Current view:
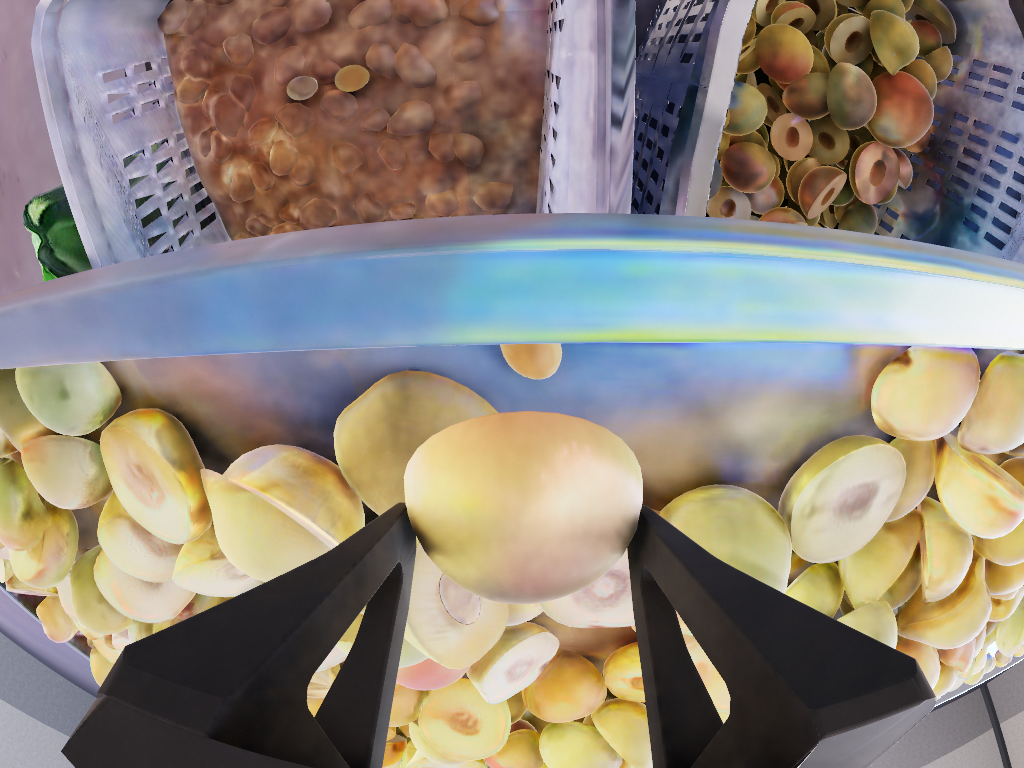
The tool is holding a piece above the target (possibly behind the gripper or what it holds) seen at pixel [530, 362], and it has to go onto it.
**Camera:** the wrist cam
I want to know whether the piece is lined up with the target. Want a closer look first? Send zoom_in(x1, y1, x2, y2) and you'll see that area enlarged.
zoom_in(380, 310, 720, 650)
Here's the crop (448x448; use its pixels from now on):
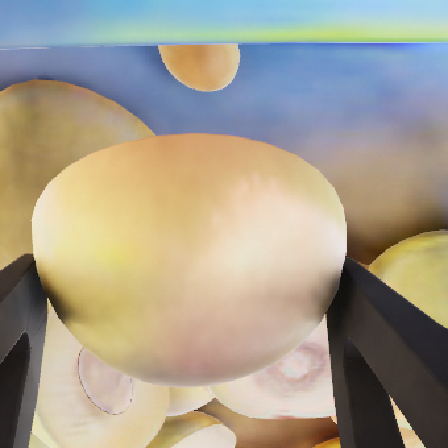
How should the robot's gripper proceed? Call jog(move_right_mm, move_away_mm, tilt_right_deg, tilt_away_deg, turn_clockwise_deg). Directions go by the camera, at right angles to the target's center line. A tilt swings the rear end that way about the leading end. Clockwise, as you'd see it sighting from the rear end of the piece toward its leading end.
jog(2.0, -3.9, 0, -5, 0)
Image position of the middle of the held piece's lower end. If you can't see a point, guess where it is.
x=190, y=240
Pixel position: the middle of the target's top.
x=198, y=68
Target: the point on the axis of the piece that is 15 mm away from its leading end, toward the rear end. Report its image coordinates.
x=190, y=314
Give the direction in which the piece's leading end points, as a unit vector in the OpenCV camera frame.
[0.02, -0.68, 0.73]
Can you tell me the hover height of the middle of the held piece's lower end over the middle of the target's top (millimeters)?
46.4
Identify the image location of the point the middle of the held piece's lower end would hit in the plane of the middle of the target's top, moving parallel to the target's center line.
x=190, y=82
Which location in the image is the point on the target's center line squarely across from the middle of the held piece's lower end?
x=201, y=226
